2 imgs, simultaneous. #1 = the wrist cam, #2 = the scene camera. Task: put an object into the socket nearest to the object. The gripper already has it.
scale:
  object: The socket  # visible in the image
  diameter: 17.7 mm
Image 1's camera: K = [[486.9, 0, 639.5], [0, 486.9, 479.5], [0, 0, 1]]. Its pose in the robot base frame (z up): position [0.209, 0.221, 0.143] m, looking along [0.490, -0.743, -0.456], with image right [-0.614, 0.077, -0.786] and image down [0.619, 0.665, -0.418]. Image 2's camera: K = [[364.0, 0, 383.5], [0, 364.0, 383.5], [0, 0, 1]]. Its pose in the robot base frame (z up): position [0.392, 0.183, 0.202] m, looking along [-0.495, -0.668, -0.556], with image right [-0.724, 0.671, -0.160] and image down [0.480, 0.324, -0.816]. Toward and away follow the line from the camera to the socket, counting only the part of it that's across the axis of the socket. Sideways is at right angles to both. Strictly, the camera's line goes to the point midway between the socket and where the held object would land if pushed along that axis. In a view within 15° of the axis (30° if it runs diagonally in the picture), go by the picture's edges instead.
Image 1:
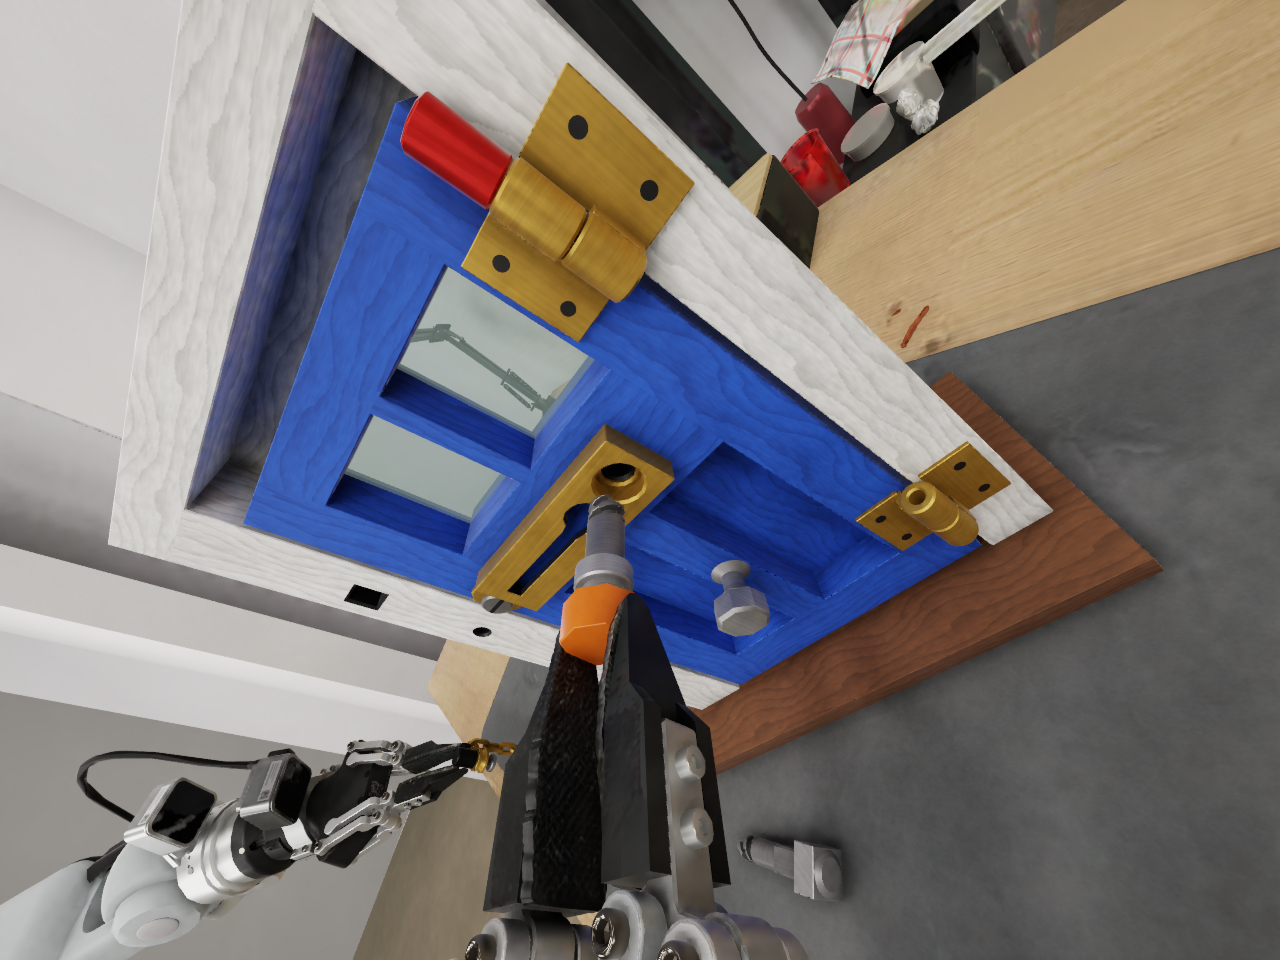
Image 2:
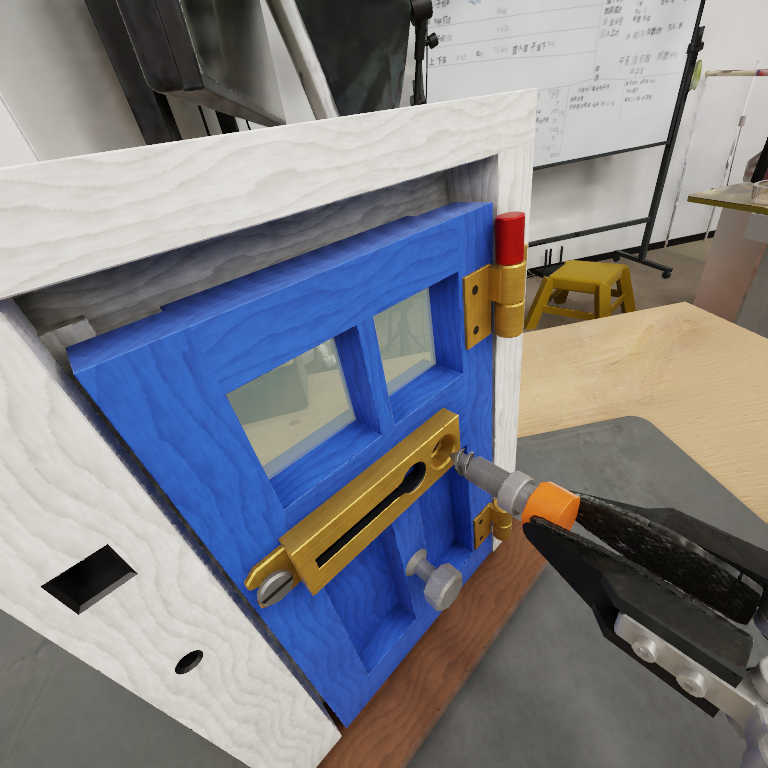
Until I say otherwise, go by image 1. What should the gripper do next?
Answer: Tilt the object's tail end 3 degrees right, pivoting on its leading end. Move the object 4.3 mm right. Then guide it straight in.
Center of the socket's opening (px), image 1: (619, 483)
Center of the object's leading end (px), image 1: (607, 495)
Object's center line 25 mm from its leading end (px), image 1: (605, 553)
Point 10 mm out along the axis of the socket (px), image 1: (620, 503)
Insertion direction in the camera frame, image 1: [-0.08, -0.67, 0.74]
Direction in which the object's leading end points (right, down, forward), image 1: [-0.02, -0.68, 0.74]
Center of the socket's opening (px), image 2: (443, 451)
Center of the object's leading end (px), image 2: (450, 454)
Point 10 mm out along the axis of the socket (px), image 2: (459, 460)
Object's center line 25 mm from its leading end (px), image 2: (495, 481)
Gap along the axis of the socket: 6.5 mm
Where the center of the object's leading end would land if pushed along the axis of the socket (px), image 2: (440, 448)
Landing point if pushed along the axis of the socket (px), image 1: (606, 482)
